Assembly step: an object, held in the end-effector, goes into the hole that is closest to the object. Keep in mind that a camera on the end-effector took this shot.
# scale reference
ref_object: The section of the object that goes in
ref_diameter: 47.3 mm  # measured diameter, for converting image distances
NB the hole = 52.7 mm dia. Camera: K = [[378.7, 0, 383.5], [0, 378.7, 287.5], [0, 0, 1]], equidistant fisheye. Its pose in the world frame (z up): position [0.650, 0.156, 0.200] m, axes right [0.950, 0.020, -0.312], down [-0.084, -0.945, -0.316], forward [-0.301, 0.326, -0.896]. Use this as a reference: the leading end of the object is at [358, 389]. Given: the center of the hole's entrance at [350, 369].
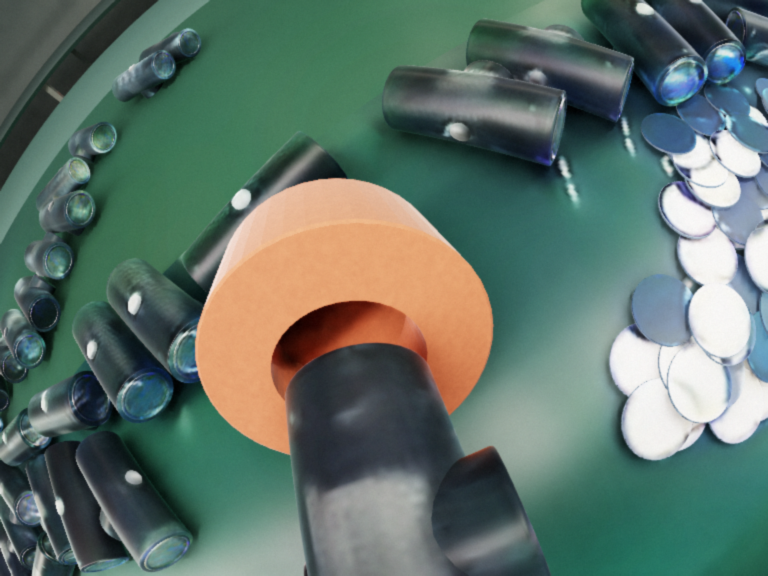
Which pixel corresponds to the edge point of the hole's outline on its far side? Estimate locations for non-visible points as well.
[362, 419]
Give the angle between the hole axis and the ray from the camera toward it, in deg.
41.6 deg
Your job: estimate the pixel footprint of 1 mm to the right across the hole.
3.0
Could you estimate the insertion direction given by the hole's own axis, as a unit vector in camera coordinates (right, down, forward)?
[-0.21, -0.48, 0.85]
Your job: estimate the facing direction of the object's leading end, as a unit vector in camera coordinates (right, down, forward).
[-0.23, -0.62, 0.75]
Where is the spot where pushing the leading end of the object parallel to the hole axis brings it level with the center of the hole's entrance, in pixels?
[354, 374]
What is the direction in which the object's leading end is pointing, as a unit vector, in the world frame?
[-0.39, 0.83, -0.40]
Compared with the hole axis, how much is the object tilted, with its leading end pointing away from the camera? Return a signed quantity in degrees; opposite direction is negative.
-10.5
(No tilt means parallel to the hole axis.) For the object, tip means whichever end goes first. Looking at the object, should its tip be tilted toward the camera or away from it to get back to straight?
away
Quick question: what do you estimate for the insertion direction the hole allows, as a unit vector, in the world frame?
[-0.42, 0.72, -0.55]
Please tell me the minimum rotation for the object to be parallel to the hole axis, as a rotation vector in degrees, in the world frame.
[-9, -3, 4]
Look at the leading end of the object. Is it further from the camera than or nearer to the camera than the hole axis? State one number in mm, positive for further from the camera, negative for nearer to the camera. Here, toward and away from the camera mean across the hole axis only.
2.5
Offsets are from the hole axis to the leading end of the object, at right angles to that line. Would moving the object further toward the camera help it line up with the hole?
Yes
